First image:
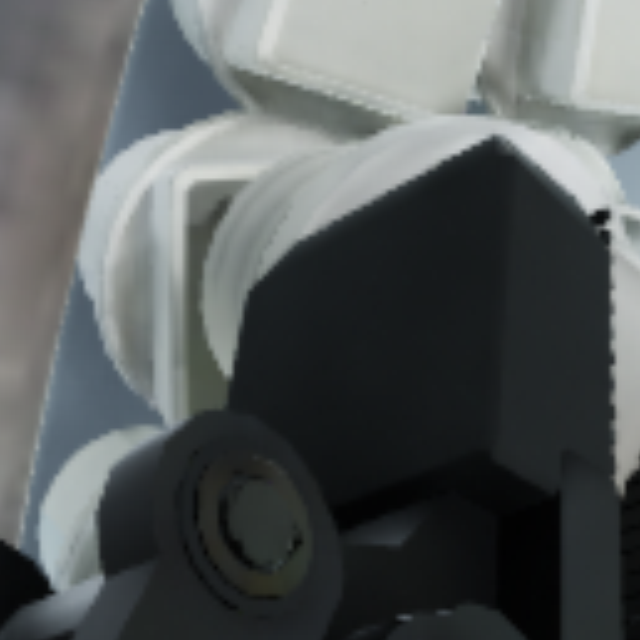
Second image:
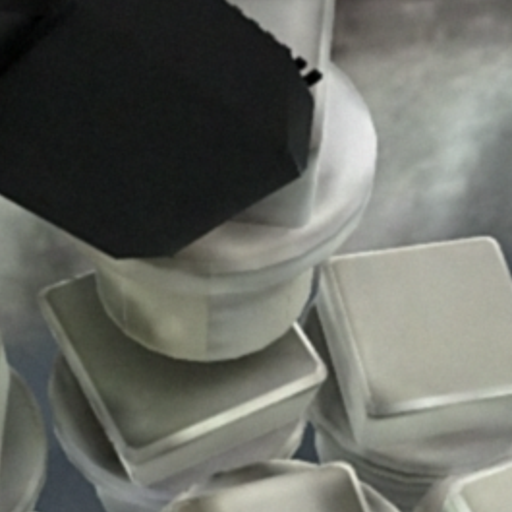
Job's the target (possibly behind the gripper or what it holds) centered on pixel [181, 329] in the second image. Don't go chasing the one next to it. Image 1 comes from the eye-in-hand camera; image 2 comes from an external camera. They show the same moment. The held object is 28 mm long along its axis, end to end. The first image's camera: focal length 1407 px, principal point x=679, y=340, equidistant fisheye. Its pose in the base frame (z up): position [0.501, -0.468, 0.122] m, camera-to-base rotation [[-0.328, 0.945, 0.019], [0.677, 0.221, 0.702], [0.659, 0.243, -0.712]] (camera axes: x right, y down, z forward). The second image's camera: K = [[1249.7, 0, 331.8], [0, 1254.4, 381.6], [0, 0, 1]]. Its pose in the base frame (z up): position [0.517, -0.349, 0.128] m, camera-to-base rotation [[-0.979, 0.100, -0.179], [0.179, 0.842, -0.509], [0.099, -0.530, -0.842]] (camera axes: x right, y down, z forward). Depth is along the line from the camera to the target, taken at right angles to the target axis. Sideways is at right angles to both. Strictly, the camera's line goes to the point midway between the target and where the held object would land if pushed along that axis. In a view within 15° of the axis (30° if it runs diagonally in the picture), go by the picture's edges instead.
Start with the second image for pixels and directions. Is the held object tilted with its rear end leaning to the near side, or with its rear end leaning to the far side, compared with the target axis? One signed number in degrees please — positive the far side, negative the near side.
0

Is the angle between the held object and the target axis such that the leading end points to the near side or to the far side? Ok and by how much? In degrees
0°

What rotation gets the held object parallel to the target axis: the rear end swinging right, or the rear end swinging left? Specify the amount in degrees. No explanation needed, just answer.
0°

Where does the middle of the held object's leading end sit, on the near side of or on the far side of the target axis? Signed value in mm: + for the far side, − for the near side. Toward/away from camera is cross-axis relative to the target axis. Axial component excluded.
2.4
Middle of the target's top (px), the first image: x=306, y=304
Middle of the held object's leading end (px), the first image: x=322, y=280
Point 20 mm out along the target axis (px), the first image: x=449, y=376
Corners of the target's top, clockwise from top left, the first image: x=175, y=169, x=432, y=156, x=421, y=420, x=178, y=460
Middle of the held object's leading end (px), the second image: x=204, y=277
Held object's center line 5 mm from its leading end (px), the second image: x=205, y=243
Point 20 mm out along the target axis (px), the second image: x=180, y=188
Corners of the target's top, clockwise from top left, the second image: x=30, y=287, x=229, y=212, x=334, y=373, x=125, y=464
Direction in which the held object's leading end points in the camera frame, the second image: [-0.10, 0.53, 0.84]
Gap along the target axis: 5.0 mm
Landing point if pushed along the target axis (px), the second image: x=203, y=308
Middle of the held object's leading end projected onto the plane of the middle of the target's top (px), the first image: x=292, y=266
